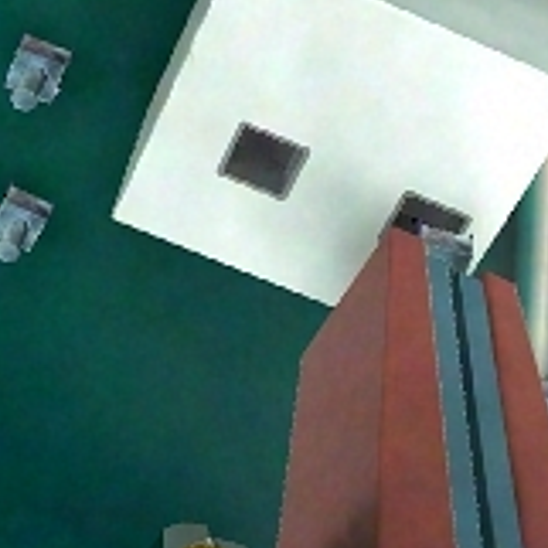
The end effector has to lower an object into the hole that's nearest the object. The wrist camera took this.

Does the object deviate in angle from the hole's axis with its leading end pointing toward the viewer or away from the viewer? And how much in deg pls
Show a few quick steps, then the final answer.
If it were straight, the object would be seen about 37° from end-on
It's seen about 35° from end-on
Its back end leans 37 - 35 = 2° toward the viewer, so its leading end points away from the viewer
Final answer: 2° away

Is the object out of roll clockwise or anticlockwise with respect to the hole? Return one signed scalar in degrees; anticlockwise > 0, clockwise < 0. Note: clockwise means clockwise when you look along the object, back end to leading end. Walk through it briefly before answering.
Across its leading end, its midline runs from (410, 236) to (464, 252)
Matched to the hole, that would run from (411, 234) to (463, 254)
So it's rolled about 5° anticlockwise
Final answer: 5

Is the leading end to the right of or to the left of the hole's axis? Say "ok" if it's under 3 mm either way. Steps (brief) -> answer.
Leading end at (437, 244), hole at (424, 228)
Gap along the axis ≈ 3.3 mm
Pushed straight in, it lands at (438, 227)
Its miss has a component of 13.5 px to the right
Scale that way ≈ 8.68 px/mm
Offset = 13.5 / 8.68 = 1.6 mm
Final answer: ok
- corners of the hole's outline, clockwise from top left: (408, 195), (466, 219), (440, 261), (383, 238)
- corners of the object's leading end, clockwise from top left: (418, 218), (472, 234), (455, 270), (402, 254)
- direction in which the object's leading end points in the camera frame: [0.02, -0.55, 0.84]
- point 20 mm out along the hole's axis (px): (416, 340)
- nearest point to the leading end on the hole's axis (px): (423, 245)
